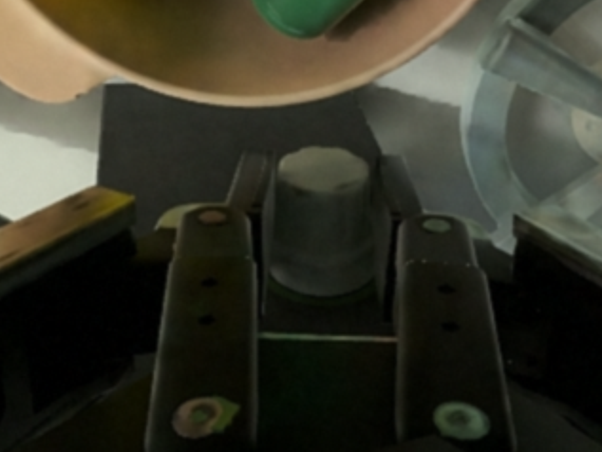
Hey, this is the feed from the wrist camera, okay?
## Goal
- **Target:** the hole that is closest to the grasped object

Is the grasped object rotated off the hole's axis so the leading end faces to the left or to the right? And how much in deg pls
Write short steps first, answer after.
Leading end at (322, 260)
20 mm back along its center line: (322, 184)
If it were straight, that would be at (328, 185)
The difference has a component of 5.4 px to the left
At about 4.76 px/mm, that's 5.4 / 4.76 = 1.1 mm
Its back end leans asin(1.1 / 20) = 3° that way, so its leading end points to the right
Final answer: 3° right
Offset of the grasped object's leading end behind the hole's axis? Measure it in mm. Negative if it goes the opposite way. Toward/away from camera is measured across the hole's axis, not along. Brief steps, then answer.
Leading end at (322, 260), hole at (321, 256)
Gap along the axis ≈ 2.4 mm
Pushed straight in, it lands at (321, 269)
Its miss has a component of 13.1 px toward the viewer
Scale that way ≈ 2.84 px/mm
Offset = 13.1 / 2.84 = 4.6 mm
Final answer: -4.6
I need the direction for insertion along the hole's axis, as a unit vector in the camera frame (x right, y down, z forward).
[-0.08, 0.88, 0.47]
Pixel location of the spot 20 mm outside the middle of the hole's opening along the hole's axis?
(326, 182)
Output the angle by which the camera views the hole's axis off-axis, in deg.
51
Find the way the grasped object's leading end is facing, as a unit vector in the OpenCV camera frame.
[-0.02, 0.89, 0.46]
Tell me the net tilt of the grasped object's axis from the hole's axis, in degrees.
3
